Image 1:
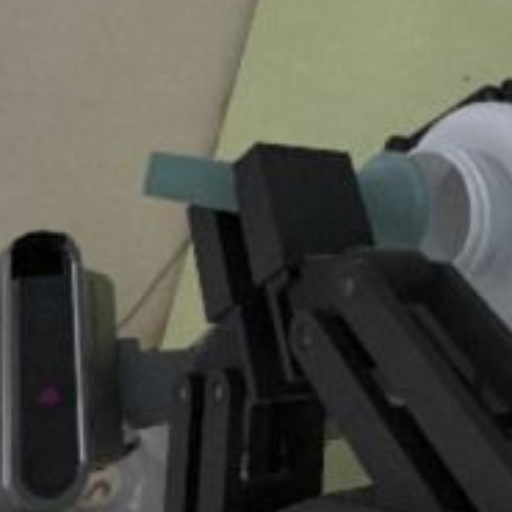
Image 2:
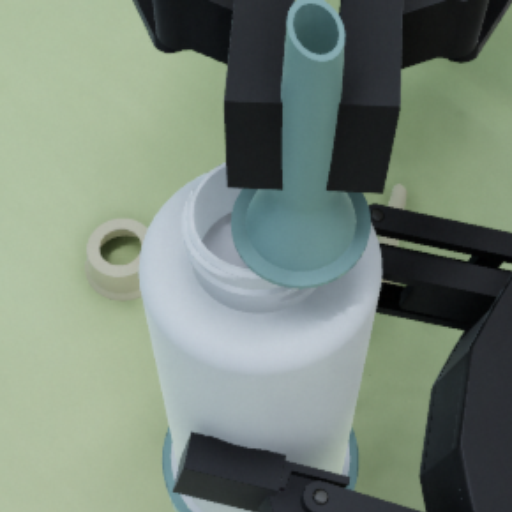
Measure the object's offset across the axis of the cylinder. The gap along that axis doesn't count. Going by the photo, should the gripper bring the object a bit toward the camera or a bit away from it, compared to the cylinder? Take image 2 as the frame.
A bit away from the camera, 3.5 mm.
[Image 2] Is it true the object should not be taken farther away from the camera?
No
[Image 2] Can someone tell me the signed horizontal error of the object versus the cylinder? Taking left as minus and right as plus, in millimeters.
+6.5 mm
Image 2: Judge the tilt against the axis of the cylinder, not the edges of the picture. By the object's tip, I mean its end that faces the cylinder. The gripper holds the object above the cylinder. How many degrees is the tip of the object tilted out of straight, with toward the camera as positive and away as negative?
-5°
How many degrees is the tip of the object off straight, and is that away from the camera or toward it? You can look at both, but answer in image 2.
5°, away from the camera
